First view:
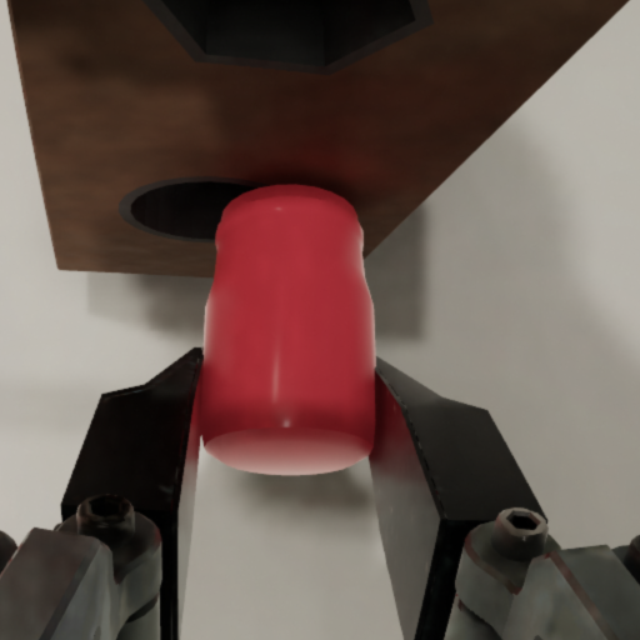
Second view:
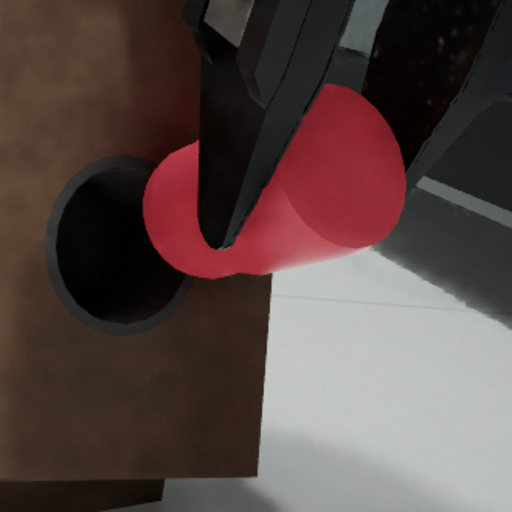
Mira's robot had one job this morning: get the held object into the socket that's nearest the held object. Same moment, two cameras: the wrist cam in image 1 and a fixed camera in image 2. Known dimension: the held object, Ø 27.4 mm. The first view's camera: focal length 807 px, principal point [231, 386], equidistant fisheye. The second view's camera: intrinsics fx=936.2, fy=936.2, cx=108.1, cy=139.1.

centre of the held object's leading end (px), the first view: [289, 221]
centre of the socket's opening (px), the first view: [210, 213]
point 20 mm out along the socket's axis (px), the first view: [208, 321]
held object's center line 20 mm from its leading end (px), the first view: [289, 327]
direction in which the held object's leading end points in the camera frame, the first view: [0.03, -0.94, 0.33]
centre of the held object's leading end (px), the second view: [196, 214]
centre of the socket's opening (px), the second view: [126, 244]
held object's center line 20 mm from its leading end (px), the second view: [261, 192]
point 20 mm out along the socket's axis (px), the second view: [188, 247]
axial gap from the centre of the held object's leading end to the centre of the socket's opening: 3.3 mm
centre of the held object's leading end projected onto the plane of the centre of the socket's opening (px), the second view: [186, 214]
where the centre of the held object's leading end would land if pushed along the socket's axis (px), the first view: [289, 204]

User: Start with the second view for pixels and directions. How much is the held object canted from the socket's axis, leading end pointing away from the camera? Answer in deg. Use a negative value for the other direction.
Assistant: 1.1

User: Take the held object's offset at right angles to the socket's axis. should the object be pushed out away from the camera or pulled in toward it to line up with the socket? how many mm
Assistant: pulled in toward the camera, 13.5 mm

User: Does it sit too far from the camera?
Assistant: Yes.

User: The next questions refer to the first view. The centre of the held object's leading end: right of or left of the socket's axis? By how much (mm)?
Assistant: 13.8 mm right

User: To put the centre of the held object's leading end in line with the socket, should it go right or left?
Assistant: left
